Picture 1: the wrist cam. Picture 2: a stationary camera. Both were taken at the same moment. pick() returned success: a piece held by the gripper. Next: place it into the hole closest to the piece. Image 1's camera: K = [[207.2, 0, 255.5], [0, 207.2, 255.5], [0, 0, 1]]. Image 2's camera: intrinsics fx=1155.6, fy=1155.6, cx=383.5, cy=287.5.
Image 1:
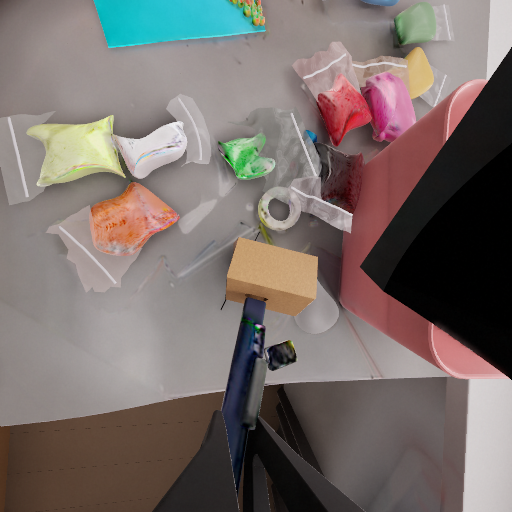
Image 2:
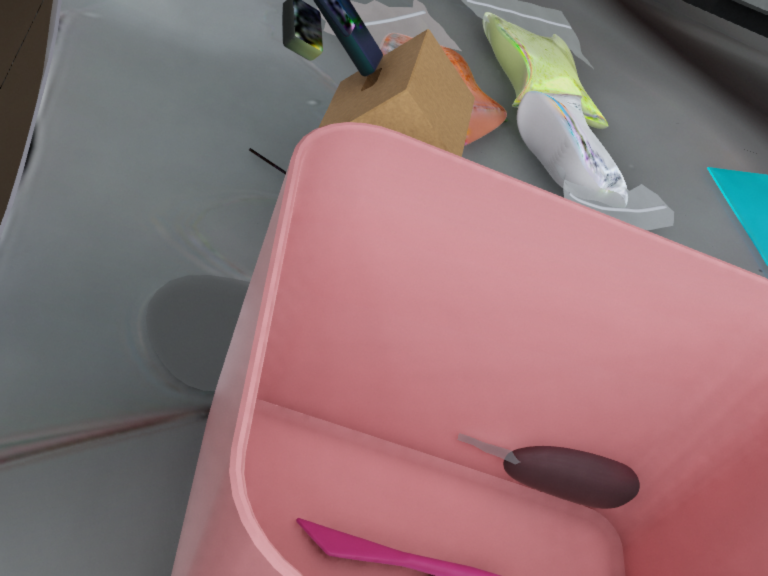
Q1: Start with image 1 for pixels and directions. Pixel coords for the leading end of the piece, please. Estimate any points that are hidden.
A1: (255, 300)
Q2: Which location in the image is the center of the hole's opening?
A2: (256, 297)
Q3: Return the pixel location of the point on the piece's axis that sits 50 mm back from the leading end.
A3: (237, 388)
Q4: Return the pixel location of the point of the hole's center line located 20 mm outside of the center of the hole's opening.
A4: (250, 327)
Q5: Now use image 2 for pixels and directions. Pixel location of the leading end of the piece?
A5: (374, 67)
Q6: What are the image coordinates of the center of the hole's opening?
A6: (371, 79)
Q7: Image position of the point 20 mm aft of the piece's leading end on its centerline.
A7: (343, 18)
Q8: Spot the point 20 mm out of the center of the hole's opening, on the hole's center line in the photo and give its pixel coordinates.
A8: (338, 32)
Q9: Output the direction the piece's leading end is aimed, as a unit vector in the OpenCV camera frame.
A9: [0.52, 0.76, 0.39]
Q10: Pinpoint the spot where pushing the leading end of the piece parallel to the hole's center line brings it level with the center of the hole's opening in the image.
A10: (379, 74)
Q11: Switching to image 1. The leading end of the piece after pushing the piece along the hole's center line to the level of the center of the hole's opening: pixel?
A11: (256, 295)
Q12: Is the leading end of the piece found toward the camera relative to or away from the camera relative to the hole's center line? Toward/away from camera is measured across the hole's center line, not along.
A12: toward
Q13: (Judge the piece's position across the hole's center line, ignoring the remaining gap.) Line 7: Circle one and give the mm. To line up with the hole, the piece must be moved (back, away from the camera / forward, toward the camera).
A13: Back, away from the camera, 3.2 mm
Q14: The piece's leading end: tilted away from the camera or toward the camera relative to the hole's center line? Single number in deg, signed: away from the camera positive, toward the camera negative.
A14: 3
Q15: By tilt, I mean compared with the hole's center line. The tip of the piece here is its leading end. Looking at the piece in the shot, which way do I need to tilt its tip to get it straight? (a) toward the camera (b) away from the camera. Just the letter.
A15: a
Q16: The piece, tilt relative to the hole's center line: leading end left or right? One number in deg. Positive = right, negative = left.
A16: 0
